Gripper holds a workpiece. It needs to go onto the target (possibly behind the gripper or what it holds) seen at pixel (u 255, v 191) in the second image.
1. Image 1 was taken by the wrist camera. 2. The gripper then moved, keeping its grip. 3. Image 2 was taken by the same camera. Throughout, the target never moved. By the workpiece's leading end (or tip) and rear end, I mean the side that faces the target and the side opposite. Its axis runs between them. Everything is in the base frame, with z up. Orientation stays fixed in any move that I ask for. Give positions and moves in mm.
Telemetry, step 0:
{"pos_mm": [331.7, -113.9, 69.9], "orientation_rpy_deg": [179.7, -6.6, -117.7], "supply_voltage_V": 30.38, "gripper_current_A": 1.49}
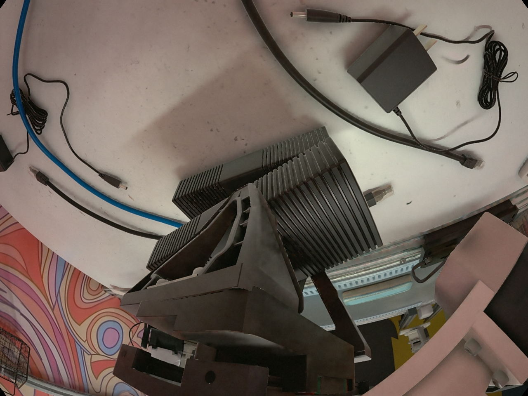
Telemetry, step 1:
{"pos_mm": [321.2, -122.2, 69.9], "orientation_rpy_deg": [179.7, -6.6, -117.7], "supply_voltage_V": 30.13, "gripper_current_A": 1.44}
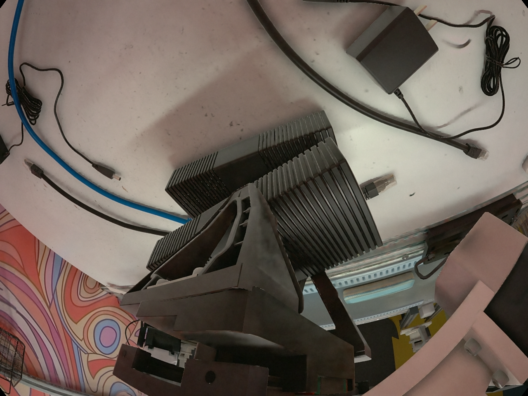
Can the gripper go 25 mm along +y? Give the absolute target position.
[321.2, -97.2, 69.9]
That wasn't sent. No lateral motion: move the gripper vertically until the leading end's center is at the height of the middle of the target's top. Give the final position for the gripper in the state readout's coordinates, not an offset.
[321.2, -122.2, 31.5]
